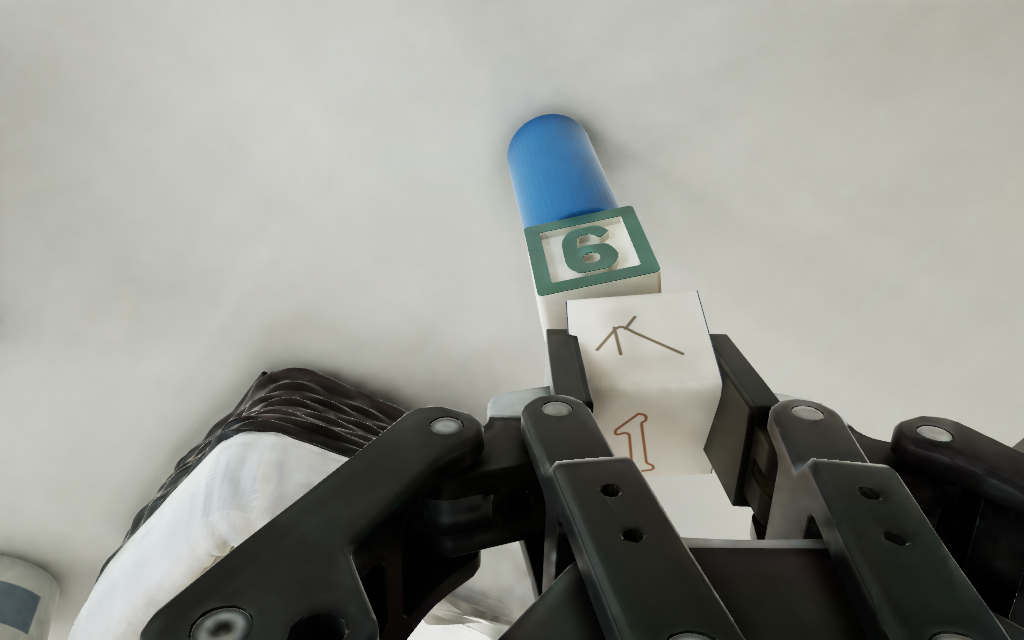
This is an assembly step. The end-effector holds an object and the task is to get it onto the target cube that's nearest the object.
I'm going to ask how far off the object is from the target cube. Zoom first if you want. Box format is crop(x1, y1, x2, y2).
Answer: crop(450, 200, 790, 540)
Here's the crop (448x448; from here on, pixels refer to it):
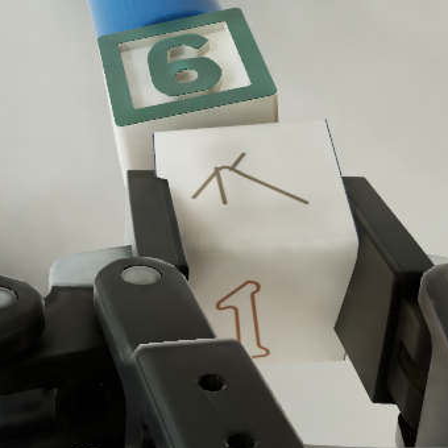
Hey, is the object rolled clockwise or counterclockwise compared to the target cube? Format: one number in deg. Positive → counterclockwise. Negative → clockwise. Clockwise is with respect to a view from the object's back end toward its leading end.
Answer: -4
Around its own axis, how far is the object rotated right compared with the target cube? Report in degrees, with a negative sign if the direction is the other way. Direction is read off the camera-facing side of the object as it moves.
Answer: 4
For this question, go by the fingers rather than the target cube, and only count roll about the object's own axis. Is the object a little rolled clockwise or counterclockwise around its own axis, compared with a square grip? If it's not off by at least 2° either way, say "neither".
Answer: counterclockwise
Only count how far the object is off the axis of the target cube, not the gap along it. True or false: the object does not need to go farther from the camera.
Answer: True
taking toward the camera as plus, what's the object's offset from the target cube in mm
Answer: -2.4 mm
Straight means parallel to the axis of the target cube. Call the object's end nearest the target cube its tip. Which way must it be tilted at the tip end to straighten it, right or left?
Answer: left
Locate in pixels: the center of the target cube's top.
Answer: [204, 172]
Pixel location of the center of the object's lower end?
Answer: [237, 185]
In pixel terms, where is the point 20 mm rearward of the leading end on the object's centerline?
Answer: [252, 265]
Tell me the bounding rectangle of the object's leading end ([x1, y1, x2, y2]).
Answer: [151, 115, 325, 247]
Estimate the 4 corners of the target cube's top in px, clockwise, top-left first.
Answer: [115, 127], [279, 93], [284, 213], [137, 243]
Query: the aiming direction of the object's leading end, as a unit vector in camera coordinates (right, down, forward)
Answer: [0.00, -0.65, 0.76]
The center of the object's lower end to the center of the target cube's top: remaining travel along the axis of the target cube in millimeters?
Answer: 3.6 mm
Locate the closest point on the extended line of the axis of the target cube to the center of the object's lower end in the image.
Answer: [208, 185]
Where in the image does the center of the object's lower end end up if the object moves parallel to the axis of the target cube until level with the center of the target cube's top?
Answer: [233, 173]
